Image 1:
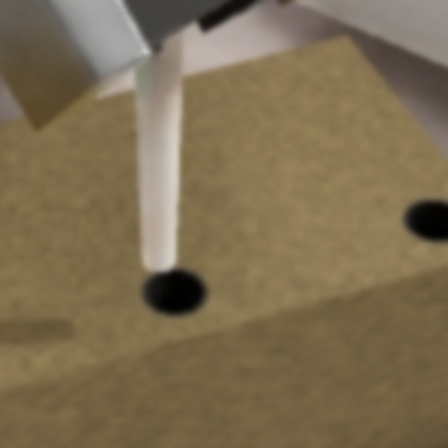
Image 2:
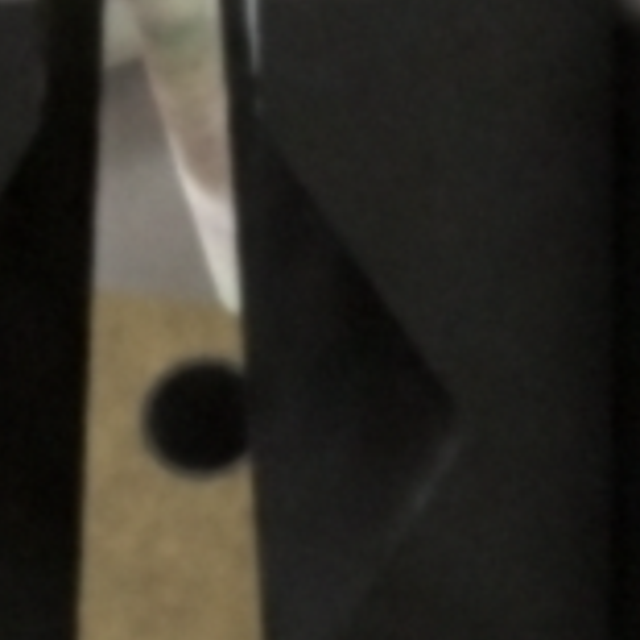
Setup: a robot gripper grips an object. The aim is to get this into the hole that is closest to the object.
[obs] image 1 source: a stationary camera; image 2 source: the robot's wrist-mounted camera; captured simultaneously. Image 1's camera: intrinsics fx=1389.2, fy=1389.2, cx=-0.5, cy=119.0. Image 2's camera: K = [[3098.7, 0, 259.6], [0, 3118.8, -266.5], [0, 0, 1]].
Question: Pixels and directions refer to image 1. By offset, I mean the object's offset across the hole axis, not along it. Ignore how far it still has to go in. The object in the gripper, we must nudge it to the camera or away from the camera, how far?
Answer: Away from the camera, 4.4 mm.
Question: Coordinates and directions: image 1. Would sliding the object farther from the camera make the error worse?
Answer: No
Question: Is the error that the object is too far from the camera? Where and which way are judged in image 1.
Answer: No
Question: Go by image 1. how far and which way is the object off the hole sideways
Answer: 1.5 mm left
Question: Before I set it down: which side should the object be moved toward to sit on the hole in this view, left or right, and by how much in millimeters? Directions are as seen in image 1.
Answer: Right, 1.5 millimeters
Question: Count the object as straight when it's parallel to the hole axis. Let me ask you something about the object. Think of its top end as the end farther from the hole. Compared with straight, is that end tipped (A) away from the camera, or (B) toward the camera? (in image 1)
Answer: B
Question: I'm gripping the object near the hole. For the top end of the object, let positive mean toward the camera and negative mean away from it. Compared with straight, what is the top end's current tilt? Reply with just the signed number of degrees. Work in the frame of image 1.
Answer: 2
